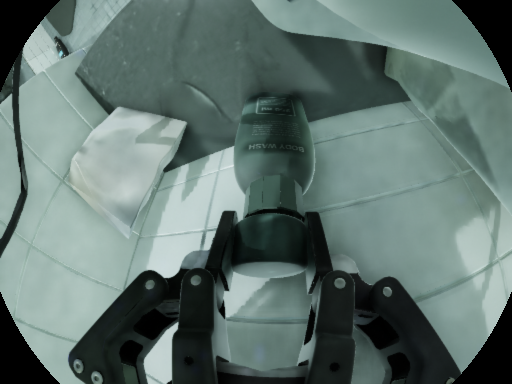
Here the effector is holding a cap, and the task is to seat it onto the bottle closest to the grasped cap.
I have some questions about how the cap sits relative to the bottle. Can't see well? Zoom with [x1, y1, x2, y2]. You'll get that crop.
[240, 180, 360, 300]
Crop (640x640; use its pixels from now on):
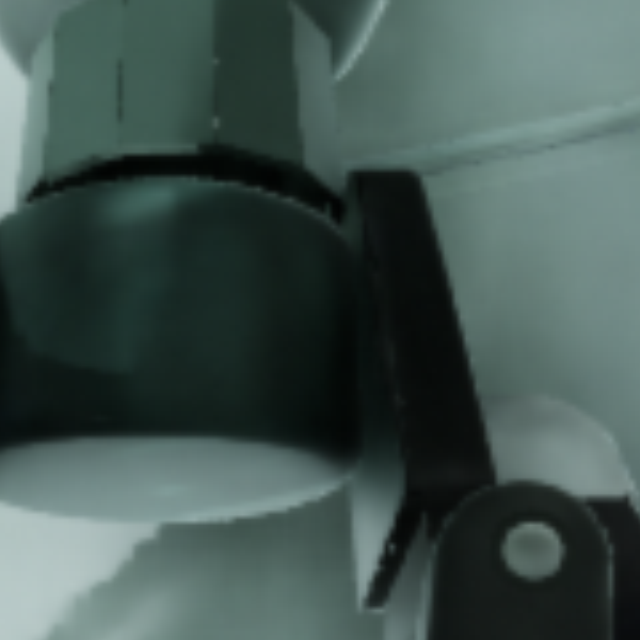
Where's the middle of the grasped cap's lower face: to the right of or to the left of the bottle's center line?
left
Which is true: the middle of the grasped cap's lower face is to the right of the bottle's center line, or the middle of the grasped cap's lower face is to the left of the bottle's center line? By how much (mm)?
left, 1.6 mm
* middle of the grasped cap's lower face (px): (164,260)
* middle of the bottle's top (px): (181,232)
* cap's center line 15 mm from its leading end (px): (161,401)
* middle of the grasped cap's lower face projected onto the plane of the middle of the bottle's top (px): (164,243)
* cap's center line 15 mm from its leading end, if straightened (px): (162,401)
